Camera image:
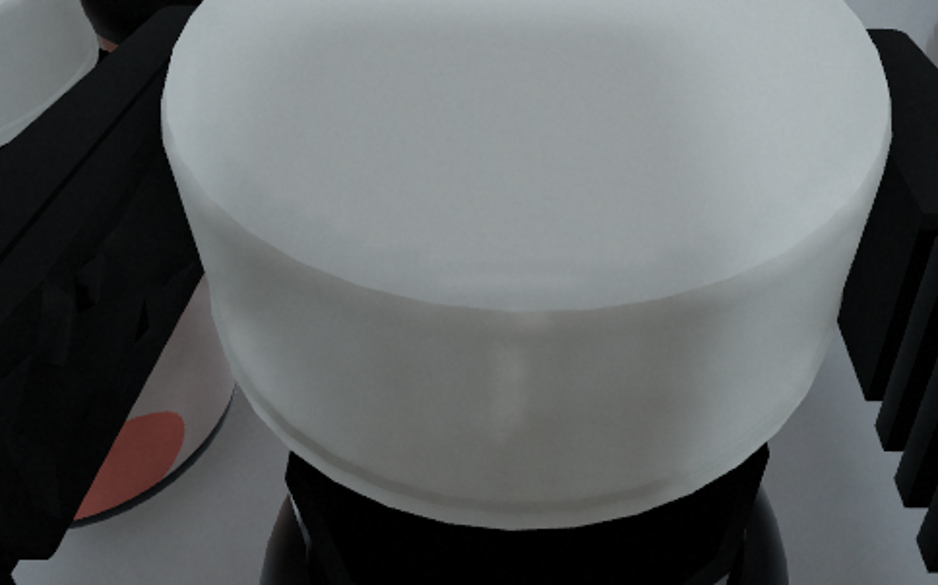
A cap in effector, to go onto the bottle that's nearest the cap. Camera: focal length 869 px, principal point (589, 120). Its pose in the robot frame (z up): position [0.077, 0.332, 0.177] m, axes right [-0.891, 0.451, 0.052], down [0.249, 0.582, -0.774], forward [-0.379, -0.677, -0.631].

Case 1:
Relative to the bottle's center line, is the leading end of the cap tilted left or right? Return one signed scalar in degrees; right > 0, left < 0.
0.0
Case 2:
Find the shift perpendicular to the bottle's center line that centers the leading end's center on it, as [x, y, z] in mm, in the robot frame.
[2.1, 4.2, 0.0]
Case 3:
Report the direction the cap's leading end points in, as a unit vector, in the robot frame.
[0.00, -0.01, -1.00]
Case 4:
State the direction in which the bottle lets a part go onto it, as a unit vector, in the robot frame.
[0.00, 0.00, -1.00]
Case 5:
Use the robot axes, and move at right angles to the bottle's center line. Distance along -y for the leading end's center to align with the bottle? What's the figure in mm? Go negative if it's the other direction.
-4.2
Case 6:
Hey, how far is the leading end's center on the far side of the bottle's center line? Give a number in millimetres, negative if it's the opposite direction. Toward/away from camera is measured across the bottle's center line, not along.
4.7
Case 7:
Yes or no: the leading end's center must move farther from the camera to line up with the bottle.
No
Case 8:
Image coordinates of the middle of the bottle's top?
(529, 409)
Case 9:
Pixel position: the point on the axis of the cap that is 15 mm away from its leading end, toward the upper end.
(536, 81)
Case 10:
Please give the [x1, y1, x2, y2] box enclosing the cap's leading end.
[217, 58, 835, 528]
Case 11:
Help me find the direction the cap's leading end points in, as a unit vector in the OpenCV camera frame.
[-0.05, 0.77, 0.64]
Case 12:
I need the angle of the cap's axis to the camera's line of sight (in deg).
43.1 deg
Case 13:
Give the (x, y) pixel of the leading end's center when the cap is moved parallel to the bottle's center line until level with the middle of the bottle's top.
(531, 364)
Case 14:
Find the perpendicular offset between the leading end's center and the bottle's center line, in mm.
4.7 mm
